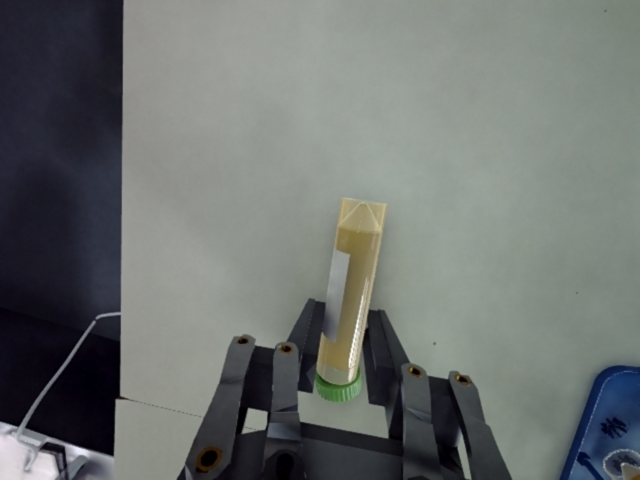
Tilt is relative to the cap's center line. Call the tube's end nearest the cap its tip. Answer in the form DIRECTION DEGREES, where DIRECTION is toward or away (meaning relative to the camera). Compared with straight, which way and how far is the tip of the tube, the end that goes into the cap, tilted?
away 2
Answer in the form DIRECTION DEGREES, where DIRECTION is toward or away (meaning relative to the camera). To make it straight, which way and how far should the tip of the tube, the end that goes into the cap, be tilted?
toward 2
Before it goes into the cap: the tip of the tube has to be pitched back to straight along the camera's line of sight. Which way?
Toward the lens
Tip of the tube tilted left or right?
Left
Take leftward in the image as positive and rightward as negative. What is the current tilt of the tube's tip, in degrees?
14°
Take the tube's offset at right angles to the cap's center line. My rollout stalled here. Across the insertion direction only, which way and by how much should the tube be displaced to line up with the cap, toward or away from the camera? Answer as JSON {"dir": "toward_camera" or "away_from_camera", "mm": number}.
{"dir": "away_from_camera", "mm": 11.6}
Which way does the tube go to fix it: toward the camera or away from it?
Away from the camera, 11.6 mm.
